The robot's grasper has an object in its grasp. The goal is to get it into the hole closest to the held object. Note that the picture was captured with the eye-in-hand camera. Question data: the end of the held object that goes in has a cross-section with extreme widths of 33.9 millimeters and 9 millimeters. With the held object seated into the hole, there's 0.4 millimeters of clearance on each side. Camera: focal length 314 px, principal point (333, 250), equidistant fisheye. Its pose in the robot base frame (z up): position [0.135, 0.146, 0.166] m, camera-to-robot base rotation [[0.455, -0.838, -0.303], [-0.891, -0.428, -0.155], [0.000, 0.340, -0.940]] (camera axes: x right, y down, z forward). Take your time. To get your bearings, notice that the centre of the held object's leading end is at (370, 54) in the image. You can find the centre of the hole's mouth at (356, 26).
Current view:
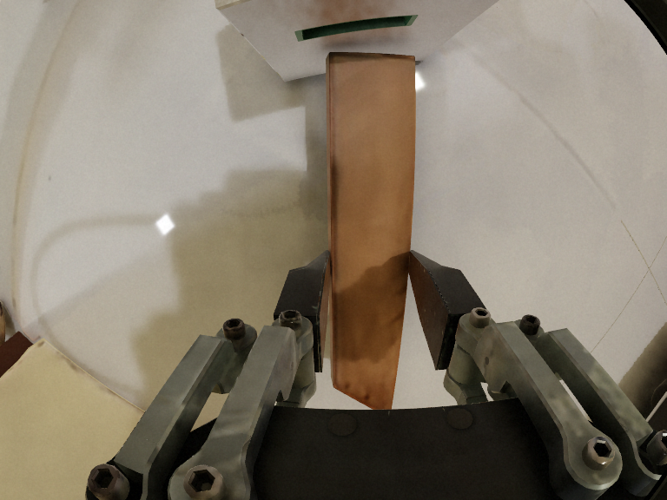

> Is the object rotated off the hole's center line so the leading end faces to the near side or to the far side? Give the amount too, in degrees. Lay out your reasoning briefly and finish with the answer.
If it were straight, the object would be seen about 76° from end-on
It's seen about 74° from end-on
Its rear end leans 76 - 74 = 2° to the near side, so its leading end points to the far side
Final answer: 2° to the far side
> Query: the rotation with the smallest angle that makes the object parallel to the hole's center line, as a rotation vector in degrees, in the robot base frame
[0, 0, 10]
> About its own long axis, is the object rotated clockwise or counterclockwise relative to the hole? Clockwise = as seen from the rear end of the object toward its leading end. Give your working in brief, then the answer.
Across its leading end, its midline runs from (327, 52) to (411, 58)
Matched to the hole, that would run from (327, 53) to (413, 56)
So it's rolled about 9° clockwise
Final answer: Clockwise
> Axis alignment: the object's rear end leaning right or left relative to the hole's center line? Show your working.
Leading end at (370, 54)
50 mm back along its center line: (371, 177)
If it were straight, that would be at (393, 176)
The difference has a component of 21.9 px left
At about 2.51 px/mm, that's 21.9 / 2.51 = 8.7 mm
Its rear end leans asin(8.7 / 50) = 10° that way, so its leading end points right
Final answer: Left
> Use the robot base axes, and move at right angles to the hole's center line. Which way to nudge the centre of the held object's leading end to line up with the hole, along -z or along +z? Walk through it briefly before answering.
Move right ≈ -2.7 mm, along [0.61, -0.78, 0.16]
Move to the far side ≈ -24.3 mm, along [0.10, -0.12, -0.99]
z: -2.7 × 0.16 + -24.3 × -0.99 = 23.6 mm
Final answer: +z
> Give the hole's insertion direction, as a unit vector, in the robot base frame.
[0.79, 0.62, 0.00]
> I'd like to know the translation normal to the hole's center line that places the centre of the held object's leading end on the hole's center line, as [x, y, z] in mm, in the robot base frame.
[-4.0, 5.1, 23.6]
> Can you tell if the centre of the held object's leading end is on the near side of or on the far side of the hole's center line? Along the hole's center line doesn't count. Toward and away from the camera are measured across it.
Far side
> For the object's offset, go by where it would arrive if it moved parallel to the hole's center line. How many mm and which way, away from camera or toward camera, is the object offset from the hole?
24.3 mm away from the camera.
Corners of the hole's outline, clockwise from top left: (300, 30), (412, 15), (405, 25), (303, 40)
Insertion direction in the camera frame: [-0.19, -0.92, -0.33]
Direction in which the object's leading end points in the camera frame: [-0.01, -0.94, -0.34]
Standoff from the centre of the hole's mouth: 4.3 mm
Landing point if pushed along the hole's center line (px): (368, 44)
